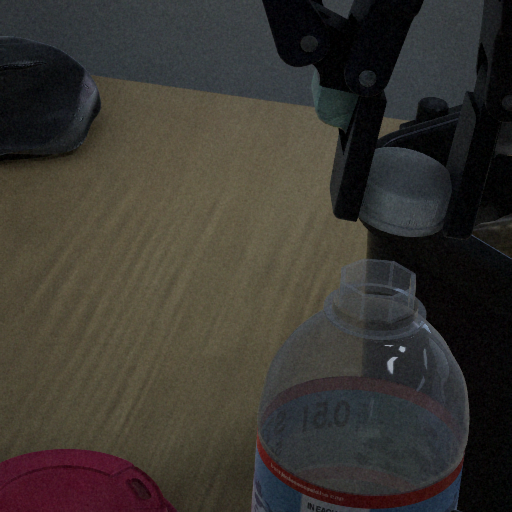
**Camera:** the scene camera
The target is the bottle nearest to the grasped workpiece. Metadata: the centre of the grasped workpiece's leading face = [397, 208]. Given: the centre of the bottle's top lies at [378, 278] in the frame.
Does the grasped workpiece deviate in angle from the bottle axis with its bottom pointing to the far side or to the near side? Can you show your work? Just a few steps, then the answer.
Bottom at [397, 208]
10 mm back along its center line: [405, 179]
If it were straight, that would be at [400, 177]
The difference has a component of 1.0 px to the near side
At about 1.62 px/mm, that's 1.0 / 1.62 = 0.6 mm
Its rear end leans asin(0.6 / 10) = 3° that way, so its bottom points to the far side
Answer: far side

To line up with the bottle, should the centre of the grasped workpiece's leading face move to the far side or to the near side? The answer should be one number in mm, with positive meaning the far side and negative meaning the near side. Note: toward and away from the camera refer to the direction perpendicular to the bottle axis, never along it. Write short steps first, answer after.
Bottom at [397, 208], bottle at [378, 278]
Gap along the axis ≈ 26.2 mm
Pushed straight on, it lands at [388, 287]
Its miss has a component of 7.7 px to the near side
Scale that way ≈ 1.71 px/mm
Offset = 7.7 / 1.71 = 4.5 mm
Answer: 4.5

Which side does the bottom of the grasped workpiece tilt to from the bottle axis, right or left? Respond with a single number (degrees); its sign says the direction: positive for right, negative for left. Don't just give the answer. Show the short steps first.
Bottom at [397, 208]
10 mm back along its center line: [405, 179]
If it were straight, that would be at [400, 177]
The difference has a component of 5.2 px right
At about 3.55 px/mm, that's 5.2 / 3.55 = 1.5 mm
Its rear end leans asin(1.5 / 10) = 9° that way, so its bottom points left
Answer: -9

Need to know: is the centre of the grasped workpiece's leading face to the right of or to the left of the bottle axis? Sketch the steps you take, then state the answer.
Bottom at [397, 208], bottle at [378, 278]
Gap along the axis ≈ 26.2 mm
Pushed straight on, it lands at [388, 287]
Its miss has a component of 10.8 px right
Scale that way ≈ 3.42 px/mm
Offset = 10.8 / 3.42 = 3.2 mm
Answer: right
